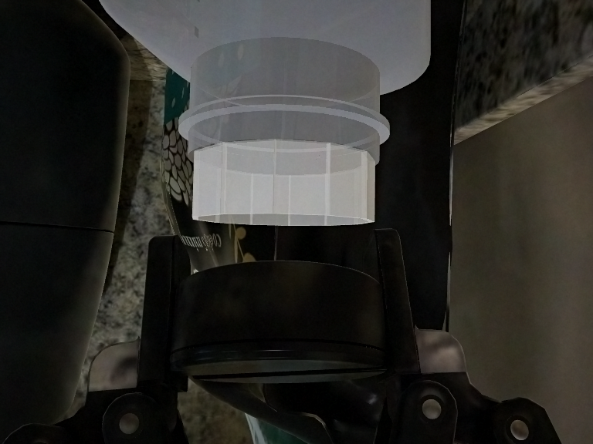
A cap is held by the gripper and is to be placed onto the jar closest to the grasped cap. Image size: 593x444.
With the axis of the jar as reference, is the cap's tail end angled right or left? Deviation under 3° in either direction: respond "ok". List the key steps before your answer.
Leading end at (280, 292)
20 mm back along its center line: (279, 372)
If it were straight, that would be at (278, 370)
The difference has a component of 1.2 px right
At about 3.95 px/mm, that's 1.2 / 3.95 = 0.3 mm
Its tail end leans asin(0.3 / 20) = 1° that way, so its leading end points left
Answer: ok
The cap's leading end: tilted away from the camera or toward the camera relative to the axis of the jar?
away
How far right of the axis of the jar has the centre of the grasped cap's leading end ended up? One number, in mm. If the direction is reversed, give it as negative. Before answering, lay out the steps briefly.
Leading end at (280, 292), jar at (282, 220)
Gap along the axis ≈ 18.9 mm
Pushed straight on, it lands at (281, 221)
Its miss has a component of 1.6 px left
Scale that way ≈ 3.81 px/mm
Offset = 1.6 / 3.81 = 0.4 mm
Answer: -0.4
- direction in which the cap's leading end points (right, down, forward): [-0.01, -0.91, 0.41]
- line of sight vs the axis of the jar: 86°
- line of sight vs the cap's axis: 75°
